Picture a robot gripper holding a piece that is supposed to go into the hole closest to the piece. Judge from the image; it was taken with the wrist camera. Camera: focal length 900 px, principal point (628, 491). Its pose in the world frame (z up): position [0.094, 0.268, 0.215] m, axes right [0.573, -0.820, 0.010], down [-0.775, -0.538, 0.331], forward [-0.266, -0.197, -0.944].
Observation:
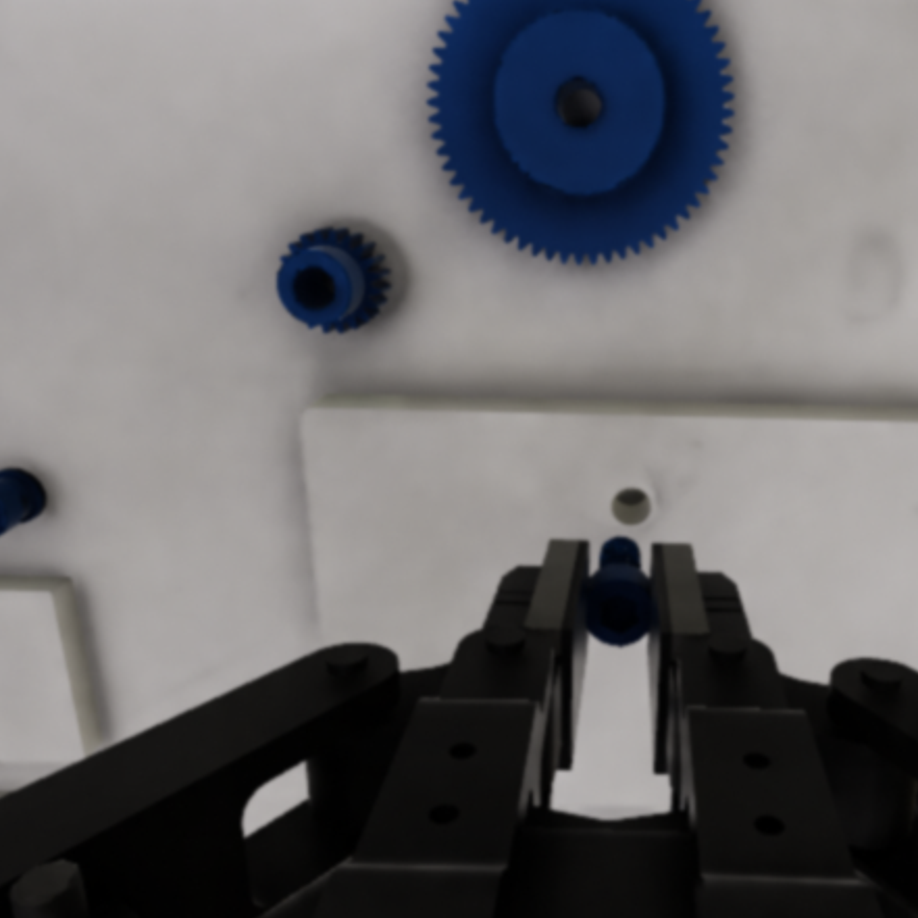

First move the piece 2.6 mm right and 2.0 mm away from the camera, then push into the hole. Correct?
Not yet. Tilt the piece's back end 2 degrees away from the camera, pivoting on its leading end. Then make that move, and slide it straight in.
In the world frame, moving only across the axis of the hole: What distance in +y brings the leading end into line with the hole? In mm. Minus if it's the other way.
-3.2
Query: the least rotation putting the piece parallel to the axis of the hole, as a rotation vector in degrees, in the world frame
[2, -2, 0]
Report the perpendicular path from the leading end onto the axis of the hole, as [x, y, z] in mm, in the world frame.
[-0.1, -3.2, 0.0]
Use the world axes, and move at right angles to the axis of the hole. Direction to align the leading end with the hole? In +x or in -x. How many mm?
-x, 0.1 mm
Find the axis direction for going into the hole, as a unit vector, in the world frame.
[0.00, 0.00, -1.00]
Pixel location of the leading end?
(620, 554)
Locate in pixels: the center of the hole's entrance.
(631, 506)
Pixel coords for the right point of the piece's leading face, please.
(640, 553)
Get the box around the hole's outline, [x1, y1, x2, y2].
[611, 488, 650, 524]
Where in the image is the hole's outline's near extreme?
(630, 488)
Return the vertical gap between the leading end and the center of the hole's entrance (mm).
32.0 mm
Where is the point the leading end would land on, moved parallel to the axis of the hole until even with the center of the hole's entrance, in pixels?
(620, 499)
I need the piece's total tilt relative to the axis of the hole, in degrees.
2 degrees
